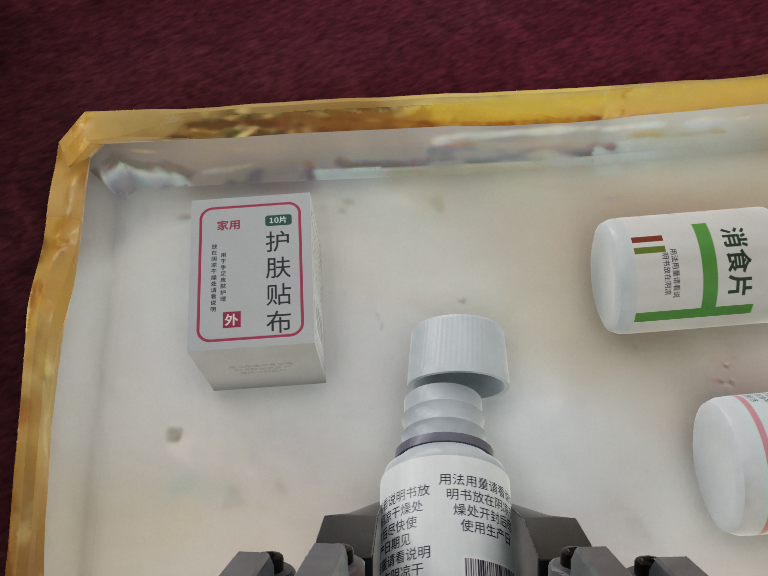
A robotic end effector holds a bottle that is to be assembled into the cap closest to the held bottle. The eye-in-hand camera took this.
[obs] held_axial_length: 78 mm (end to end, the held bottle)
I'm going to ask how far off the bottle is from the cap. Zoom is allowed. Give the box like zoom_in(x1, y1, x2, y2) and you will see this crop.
zoom_in(270, 216, 630, 576)
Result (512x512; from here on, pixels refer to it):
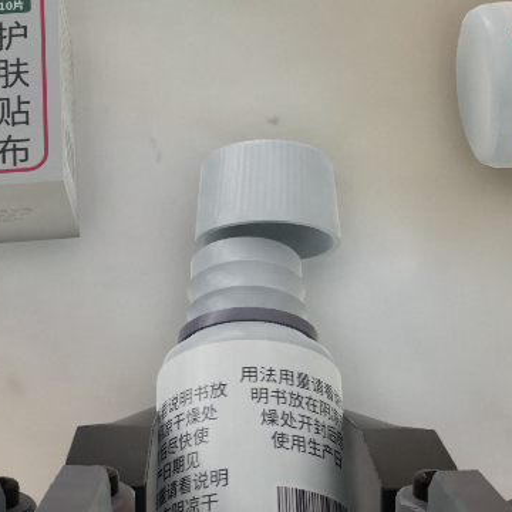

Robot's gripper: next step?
Tilt the bottle's back end 14° away from the camera, pivoting on its leading end. Shift the bottle 4.4 mm right. Then guide it straight in.
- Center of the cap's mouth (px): (268, 243)
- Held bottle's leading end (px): (245, 266)
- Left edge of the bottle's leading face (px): (190, 267)
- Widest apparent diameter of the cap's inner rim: 131 px
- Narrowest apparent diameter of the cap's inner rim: 40 px
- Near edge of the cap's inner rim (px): (268, 222)
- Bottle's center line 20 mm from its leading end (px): (248, 360)
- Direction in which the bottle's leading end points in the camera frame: [0.02, -0.79, 0.62]
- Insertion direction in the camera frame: [0.02, -0.91, 0.41]
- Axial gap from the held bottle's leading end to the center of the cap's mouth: 4.6 mm
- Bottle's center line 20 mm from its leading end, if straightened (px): (246, 369)
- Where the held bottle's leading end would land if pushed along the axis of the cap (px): (245, 243)
